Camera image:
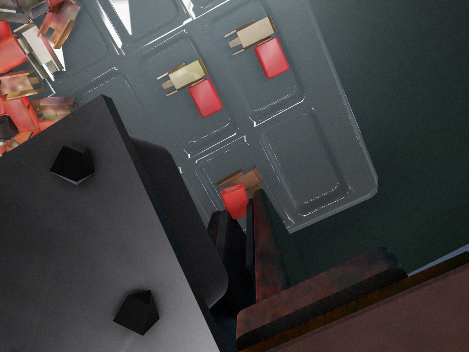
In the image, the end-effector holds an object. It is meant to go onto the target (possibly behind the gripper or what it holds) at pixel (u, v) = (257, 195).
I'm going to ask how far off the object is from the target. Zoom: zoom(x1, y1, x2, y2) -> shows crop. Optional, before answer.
zoom(180, 150, 290, 260)
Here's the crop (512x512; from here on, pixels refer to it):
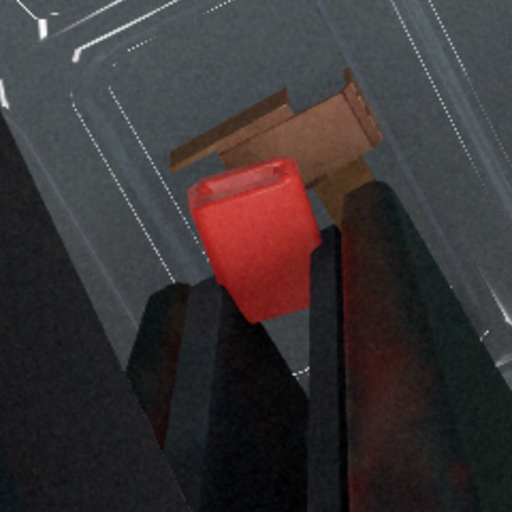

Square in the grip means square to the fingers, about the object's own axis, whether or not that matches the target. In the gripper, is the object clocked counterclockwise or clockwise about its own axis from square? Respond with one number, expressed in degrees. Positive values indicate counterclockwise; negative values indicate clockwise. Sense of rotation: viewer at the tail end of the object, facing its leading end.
-12.9

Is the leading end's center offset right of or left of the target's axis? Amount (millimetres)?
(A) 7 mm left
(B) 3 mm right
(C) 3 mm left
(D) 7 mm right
A

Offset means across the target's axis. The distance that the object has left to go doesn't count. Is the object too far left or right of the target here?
left

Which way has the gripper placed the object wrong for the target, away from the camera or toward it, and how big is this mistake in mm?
Toward the camera, 5 mm.

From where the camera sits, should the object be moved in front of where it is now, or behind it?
behind

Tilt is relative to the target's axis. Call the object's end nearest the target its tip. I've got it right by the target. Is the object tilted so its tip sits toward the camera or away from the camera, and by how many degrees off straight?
Tip toward the camera, 10.5°

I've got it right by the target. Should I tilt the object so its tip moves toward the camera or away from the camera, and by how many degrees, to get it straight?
Tip away from the camera, 10.5°

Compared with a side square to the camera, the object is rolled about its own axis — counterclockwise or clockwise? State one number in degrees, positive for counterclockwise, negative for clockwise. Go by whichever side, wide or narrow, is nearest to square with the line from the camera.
+8.6

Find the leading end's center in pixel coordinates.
[261, 225]

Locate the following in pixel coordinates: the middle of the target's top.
[358, 210]

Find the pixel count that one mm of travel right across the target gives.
12.7

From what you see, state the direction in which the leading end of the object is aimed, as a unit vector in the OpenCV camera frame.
[-0.09, -0.51, 0.85]

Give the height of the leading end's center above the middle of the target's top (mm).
10 mm

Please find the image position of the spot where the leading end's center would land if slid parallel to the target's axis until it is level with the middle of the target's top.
[256, 171]

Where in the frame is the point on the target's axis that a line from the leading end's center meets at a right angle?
[370, 266]
